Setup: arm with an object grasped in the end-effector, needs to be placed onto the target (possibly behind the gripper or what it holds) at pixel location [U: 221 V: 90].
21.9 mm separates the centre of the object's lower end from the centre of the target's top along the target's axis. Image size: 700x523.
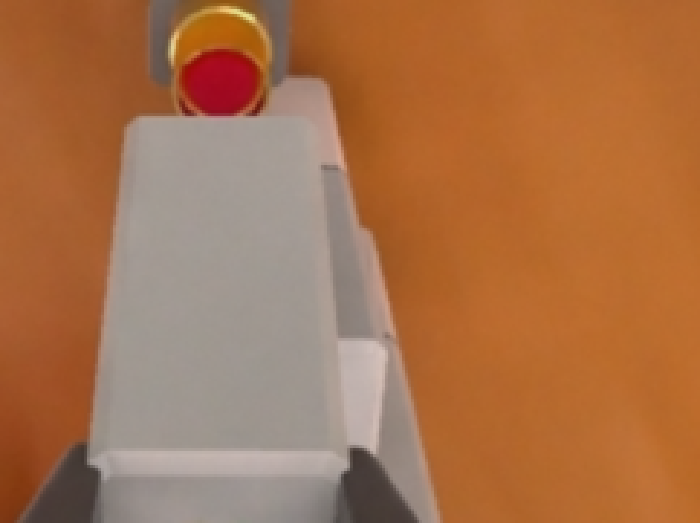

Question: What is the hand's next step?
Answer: Tilt the object's rear end 12.1° nearer to the camera, pivoting on its leading end. Move the object 1.9 mm nearer to the camera. Then guide it straight on.

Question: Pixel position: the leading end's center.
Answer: [221, 187]

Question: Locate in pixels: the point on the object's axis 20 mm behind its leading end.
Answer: [220, 323]

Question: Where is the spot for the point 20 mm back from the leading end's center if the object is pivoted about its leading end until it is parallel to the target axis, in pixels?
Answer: [223, 290]

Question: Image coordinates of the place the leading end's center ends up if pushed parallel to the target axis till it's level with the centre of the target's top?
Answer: [220, 103]
